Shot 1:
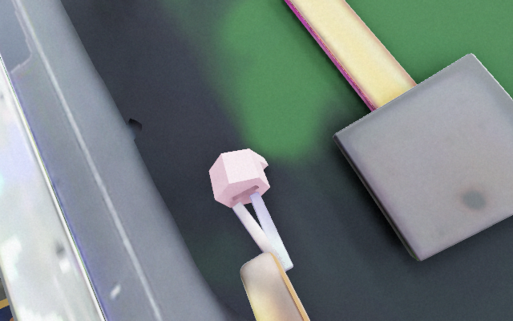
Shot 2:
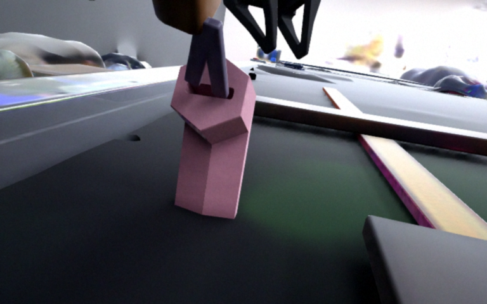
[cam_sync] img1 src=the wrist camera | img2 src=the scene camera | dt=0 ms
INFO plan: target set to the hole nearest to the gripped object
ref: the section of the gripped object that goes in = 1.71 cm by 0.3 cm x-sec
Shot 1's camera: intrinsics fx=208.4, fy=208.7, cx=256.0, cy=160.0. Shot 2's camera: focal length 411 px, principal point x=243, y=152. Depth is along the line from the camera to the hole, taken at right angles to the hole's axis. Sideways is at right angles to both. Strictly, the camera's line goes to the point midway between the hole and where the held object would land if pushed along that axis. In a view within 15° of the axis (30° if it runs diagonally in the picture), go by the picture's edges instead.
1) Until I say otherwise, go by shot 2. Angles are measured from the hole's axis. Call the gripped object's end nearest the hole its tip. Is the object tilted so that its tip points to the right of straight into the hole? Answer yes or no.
no

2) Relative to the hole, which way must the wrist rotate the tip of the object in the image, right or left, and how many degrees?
Right, 12 degrees

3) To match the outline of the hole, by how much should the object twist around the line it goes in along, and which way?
Anticlockwise, 11°.

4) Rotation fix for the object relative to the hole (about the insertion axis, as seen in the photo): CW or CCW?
CCW

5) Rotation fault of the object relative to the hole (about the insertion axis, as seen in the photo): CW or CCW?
CW
